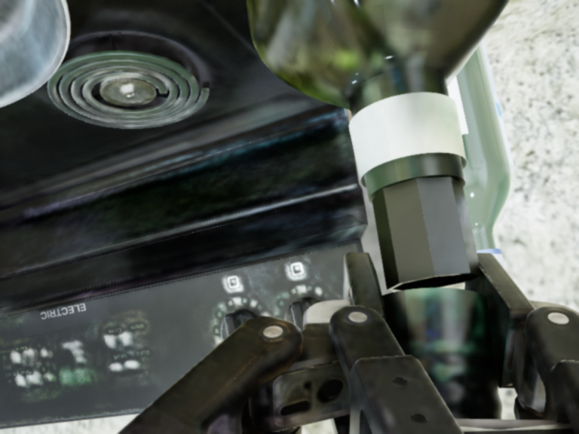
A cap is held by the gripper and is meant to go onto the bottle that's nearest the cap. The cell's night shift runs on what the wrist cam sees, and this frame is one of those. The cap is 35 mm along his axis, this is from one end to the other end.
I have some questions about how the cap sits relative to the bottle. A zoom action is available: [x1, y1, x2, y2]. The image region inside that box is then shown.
[330, 204, 560, 434]
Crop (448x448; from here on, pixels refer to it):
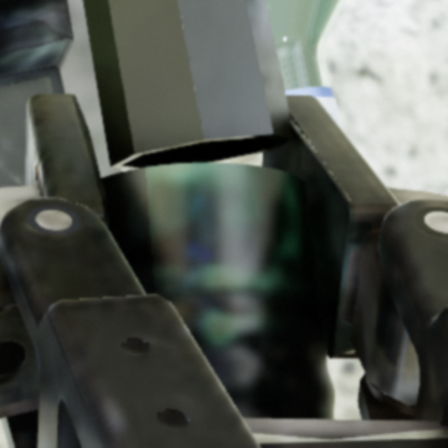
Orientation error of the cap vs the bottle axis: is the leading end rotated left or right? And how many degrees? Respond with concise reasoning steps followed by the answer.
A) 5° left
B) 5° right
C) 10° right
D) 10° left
Leading end at [189, 195]
20 mm back along its center line: [202, 345]
If it were straight, that would be at [217, 345]
The difference has a component of 14.0 px left
At about 7.8 px/mm, that's 14.0 / 7.8 = 1.8 mm
Its back end leans asin(1.8 / 20) = 5° that way, so its leading end points right
Answer: B
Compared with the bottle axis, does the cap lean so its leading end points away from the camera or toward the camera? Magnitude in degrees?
10° away
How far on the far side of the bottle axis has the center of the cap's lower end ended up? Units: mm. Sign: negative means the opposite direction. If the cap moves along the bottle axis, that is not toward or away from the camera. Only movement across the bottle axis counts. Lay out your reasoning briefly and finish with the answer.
Leading end at [189, 195], bottle at [201, 153]
Gap along the axis ≈ 5.7 mm
Pushed straight on, it lands at [182, 154]
Its miss has a component of 2.0 px toward the camera
Scale that way ≈ 0.96 px/mm
Offset = 2.0 / 0.96 = 2.1 mm
Answer: -2.1
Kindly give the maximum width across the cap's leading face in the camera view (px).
229
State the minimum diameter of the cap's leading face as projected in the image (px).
60
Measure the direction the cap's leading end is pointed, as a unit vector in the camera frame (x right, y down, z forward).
[0.02, -0.91, 0.41]
